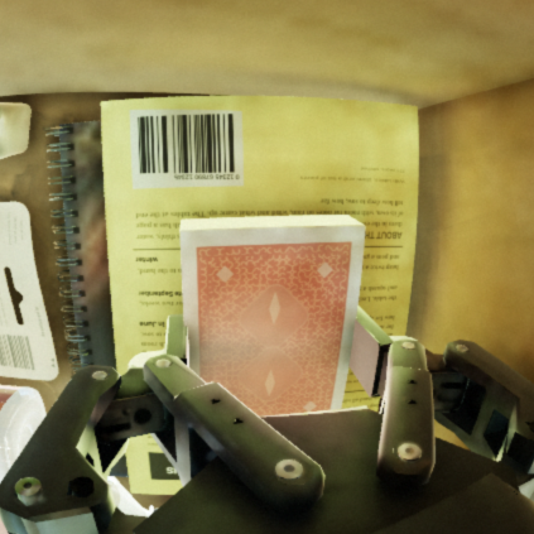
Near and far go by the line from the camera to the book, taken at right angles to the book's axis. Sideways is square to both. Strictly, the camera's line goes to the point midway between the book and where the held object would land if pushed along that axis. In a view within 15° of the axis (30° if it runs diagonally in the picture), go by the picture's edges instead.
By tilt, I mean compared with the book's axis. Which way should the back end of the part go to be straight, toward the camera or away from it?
Toward the camera, by 5.1°.
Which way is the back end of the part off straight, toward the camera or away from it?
Away from the camera, by 5.1°.
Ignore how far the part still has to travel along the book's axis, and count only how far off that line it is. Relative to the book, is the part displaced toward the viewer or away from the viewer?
Toward the viewer
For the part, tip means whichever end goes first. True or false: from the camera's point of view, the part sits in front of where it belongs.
True
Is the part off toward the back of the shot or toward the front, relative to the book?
Toward the front
